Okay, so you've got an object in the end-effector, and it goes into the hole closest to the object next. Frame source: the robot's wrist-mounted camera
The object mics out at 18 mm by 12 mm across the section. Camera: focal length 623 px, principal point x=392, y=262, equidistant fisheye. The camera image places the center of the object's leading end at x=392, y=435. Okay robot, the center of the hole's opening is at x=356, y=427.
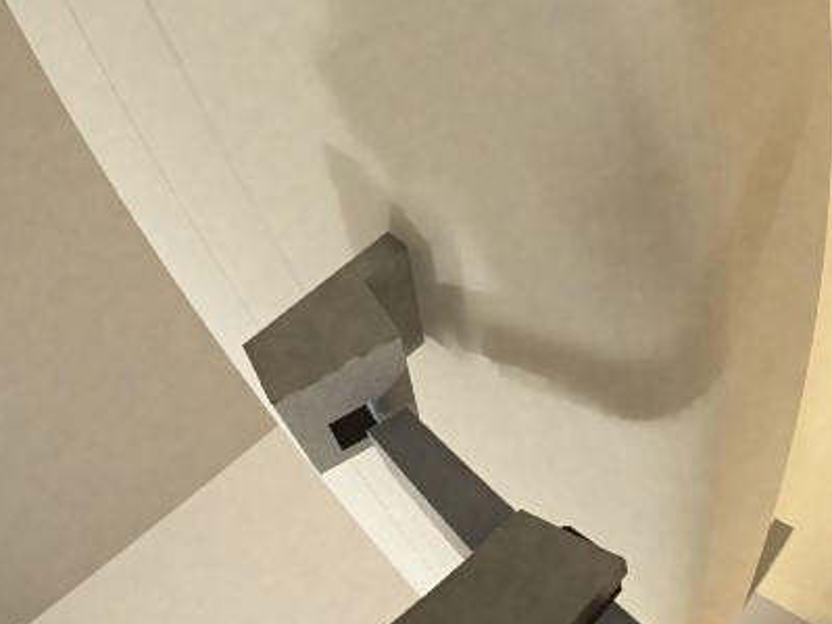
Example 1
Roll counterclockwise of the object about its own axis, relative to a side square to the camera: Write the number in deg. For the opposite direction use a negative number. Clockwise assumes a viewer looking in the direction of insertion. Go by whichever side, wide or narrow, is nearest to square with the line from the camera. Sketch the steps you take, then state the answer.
Across its leading end, its midline runs from x=374, y=447 to x=411, y=423
Square to the camera, that would run from x=376, y=450 to x=409, y=420
So it's rolled about 11° clockwise
So: -11
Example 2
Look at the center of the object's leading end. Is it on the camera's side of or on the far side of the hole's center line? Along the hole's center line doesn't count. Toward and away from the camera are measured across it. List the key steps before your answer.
Leading end at x=392, y=435, hole at x=356, y=427
Gap along the axis ≈ 5.3 mm
Pushed straight in, it lands at x=383, y=420
Its miss has a component of 8.1 px away from the camera
Scale that way ≈ 1.6 px/mm
Offset = 8.1 / 1.6 = 5.1 mm
So: Far side
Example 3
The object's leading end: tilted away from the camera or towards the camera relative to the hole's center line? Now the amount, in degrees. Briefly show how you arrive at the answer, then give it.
If it were straight, the object would be seen about 66° from end-on
It's seen about 38° from end-on
Its back end leans 66 - 38 = 28° towards the camera, so its leading end points away from the camera
So: Away, 28 degrees
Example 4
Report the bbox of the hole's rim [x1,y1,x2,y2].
[327, 400, 381, 451]
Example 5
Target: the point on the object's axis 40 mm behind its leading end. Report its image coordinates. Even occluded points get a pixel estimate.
x=468, y=516
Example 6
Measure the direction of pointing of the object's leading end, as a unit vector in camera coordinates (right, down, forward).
[-0.41, -0.23, 0.88]
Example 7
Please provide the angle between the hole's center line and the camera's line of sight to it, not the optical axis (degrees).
64 degrees
